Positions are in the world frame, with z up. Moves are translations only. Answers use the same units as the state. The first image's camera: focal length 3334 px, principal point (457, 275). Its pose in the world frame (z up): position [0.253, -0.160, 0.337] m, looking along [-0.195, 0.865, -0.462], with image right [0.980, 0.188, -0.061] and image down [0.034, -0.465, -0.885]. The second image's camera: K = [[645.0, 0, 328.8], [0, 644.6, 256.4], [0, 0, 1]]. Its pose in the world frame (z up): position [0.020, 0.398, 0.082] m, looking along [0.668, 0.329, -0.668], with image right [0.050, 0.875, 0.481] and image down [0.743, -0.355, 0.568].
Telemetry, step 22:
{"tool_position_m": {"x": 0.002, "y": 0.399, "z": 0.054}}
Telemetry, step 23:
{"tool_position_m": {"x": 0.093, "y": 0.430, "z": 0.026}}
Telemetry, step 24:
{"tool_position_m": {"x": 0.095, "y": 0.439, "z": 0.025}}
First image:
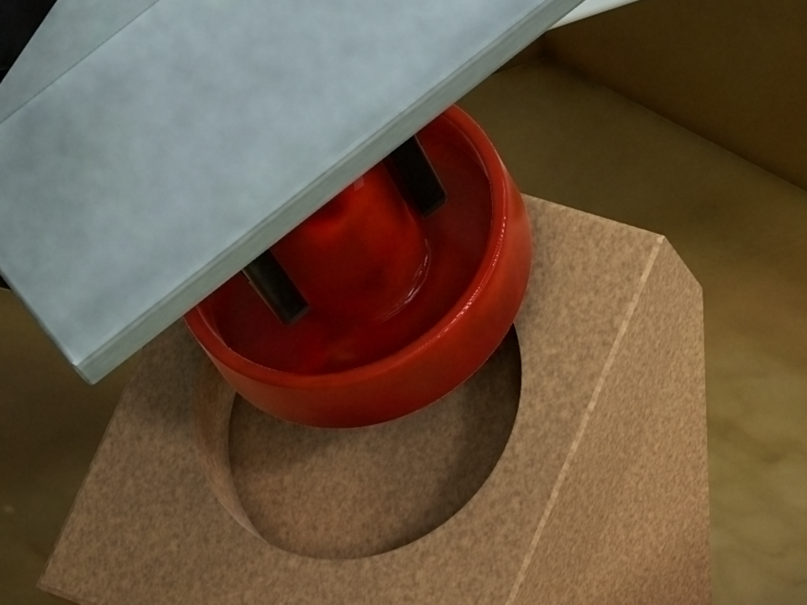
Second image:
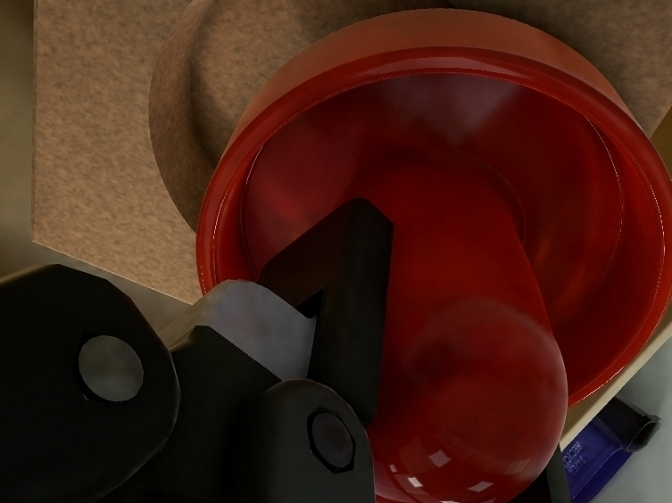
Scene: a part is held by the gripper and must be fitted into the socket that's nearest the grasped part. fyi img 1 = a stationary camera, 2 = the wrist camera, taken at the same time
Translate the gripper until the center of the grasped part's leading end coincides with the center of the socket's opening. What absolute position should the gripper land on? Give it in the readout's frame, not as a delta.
{"x": 0.092, "y": 0.432, "z": 0.001}

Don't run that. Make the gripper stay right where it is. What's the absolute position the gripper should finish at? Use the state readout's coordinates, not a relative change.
{"x": 0.095, "y": 0.439, "z": 0.025}
